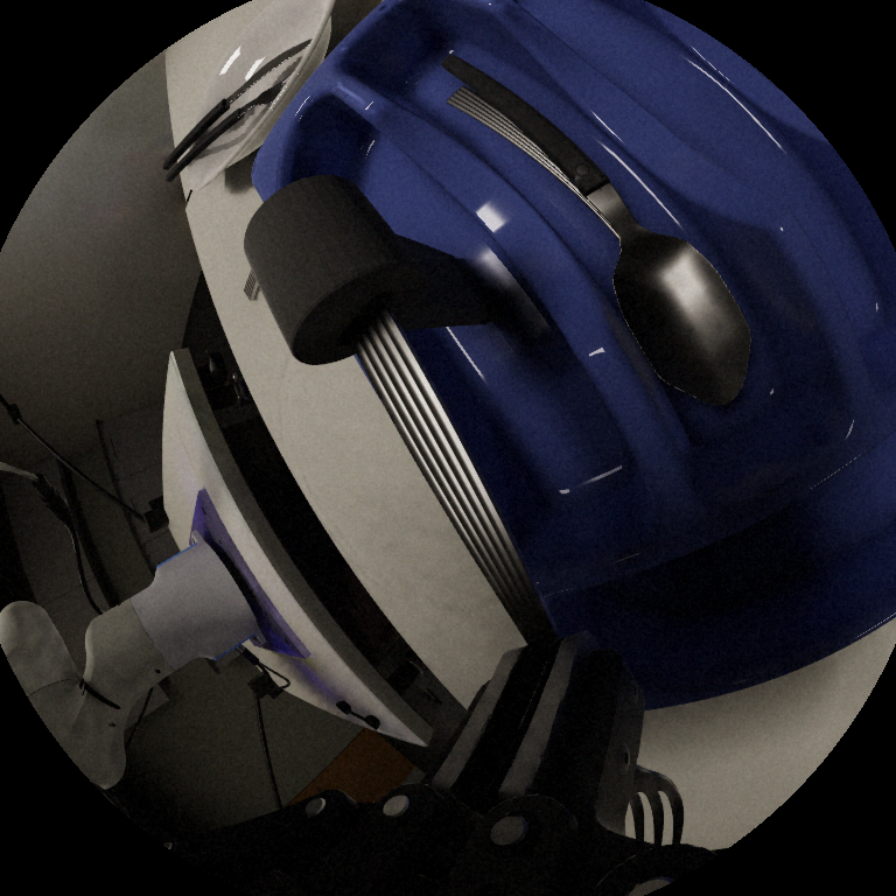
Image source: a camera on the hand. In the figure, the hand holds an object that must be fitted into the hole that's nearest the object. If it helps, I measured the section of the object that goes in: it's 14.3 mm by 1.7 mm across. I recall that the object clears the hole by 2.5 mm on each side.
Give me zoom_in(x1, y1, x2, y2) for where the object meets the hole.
zoom_in(280, 250, 540, 510)
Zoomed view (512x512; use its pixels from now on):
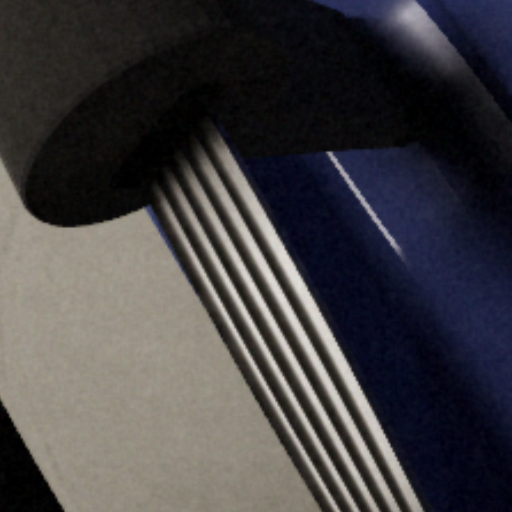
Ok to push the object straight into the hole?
No. Tilt the object's back end 2.3° right and 8.7° away from the camera, pivoting on its leading end. Then push it straight in.
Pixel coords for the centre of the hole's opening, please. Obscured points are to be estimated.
[162, 138]
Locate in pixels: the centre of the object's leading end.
[174, 149]
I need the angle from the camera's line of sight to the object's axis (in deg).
56.7°
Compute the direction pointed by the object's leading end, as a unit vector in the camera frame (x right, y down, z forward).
[-0.49, -0.86, 0.15]
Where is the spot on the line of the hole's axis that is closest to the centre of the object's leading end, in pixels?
[168, 149]
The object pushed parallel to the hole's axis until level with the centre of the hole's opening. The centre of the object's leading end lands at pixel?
[167, 138]
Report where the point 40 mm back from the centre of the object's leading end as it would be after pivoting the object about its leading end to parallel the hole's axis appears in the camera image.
[358, 444]
